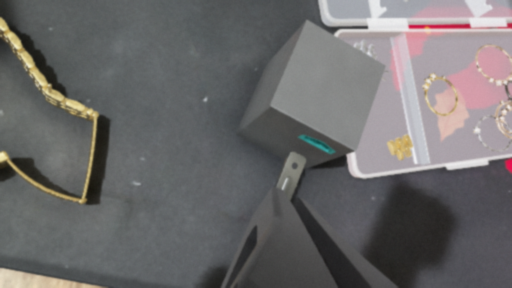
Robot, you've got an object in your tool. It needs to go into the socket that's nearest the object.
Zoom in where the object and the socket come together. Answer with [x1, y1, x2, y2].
[270, 100, 370, 200]
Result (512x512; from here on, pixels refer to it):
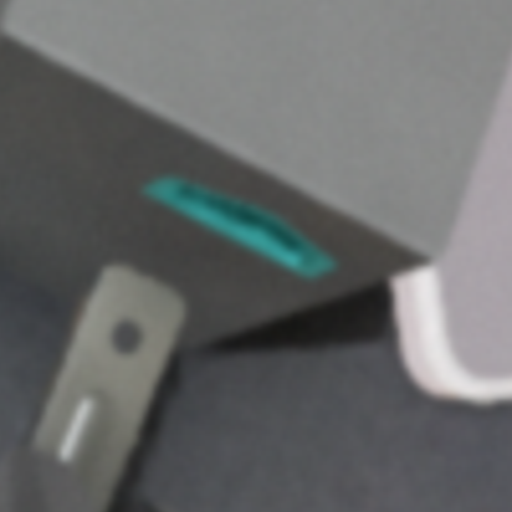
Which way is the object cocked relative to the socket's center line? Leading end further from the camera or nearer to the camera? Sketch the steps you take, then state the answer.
If it were straight, the object would be seen about 71° from end-on
It's seen about 79° from end-on
Its back end leans 79 - 71 = 8° further from the camera, so its leading end points nearer to the camera
=> nearer
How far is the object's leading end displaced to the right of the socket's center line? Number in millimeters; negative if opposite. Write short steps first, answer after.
Leading end at (146, 277), socket at (246, 224)
Gap along the axis ≈ 6.0 mm
Pushed straight in, it lands at (177, 197)
Its miss has a component of 74.5 px to the left
Scale that way ≈ 15.4 px/mm
Offset = 74.5 / 15.4 = 4.8 mm
=> -4.8
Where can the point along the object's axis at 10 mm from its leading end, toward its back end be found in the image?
(88, 420)
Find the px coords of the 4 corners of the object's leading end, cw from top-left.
(99, 255), (108, 255), (192, 299), (183, 299)
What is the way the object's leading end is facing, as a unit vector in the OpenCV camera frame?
[0.38, -0.91, 0.18]
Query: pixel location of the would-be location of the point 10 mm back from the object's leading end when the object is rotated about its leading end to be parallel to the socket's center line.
(91, 416)
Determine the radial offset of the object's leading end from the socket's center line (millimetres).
4.8 mm
